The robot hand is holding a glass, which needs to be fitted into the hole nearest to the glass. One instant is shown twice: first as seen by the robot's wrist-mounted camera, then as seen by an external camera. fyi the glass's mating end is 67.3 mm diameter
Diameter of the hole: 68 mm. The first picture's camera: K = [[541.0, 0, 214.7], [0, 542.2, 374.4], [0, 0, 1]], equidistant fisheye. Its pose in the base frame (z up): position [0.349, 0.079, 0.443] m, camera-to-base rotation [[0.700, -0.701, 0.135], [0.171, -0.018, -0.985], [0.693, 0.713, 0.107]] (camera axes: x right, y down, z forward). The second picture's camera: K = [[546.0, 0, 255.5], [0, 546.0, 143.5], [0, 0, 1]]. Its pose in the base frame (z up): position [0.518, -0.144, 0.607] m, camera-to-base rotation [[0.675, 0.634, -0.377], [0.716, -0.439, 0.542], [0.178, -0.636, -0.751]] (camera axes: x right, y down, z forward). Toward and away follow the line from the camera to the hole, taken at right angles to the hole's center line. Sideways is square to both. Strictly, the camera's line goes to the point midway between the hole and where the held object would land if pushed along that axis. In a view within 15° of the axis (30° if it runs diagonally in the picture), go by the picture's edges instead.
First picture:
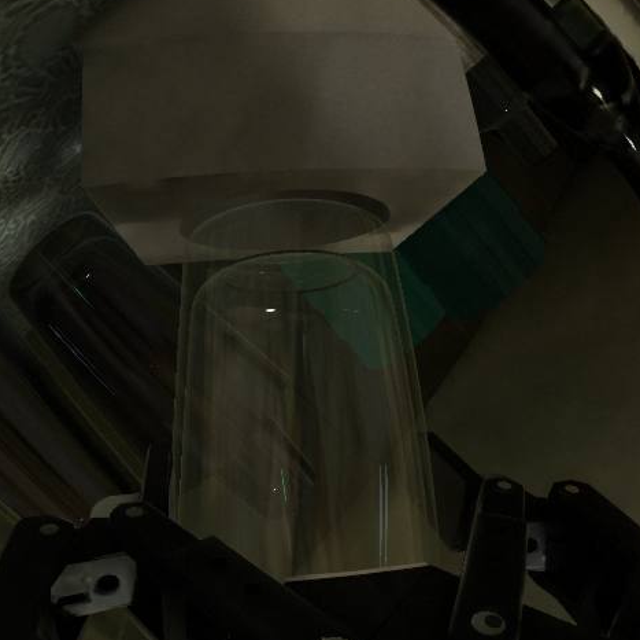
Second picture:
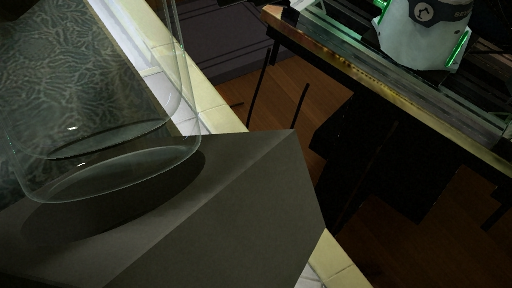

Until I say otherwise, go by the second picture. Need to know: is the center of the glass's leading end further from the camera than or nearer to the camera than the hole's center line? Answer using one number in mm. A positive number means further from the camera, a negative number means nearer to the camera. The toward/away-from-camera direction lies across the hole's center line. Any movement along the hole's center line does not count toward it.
3.0
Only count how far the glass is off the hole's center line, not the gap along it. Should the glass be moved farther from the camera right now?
No
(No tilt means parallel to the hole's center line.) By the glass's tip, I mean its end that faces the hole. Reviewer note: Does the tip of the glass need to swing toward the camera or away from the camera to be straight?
The tip needs to swing 4° away from the camera.
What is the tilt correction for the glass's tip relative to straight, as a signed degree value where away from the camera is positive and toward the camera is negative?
+4°
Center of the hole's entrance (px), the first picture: [284, 225]
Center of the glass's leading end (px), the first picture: [286, 236]
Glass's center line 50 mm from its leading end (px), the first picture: [297, 398]
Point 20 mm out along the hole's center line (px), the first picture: [290, 285]
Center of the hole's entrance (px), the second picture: [115, 190]
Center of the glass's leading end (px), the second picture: [118, 170]
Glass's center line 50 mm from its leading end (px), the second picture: [72, 33]
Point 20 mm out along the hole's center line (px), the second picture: [92, 140]
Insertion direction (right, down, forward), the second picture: [0.31, 0.90, 0.32]
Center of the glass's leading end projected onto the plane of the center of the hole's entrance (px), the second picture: [124, 183]
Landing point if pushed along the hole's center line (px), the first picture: [284, 220]
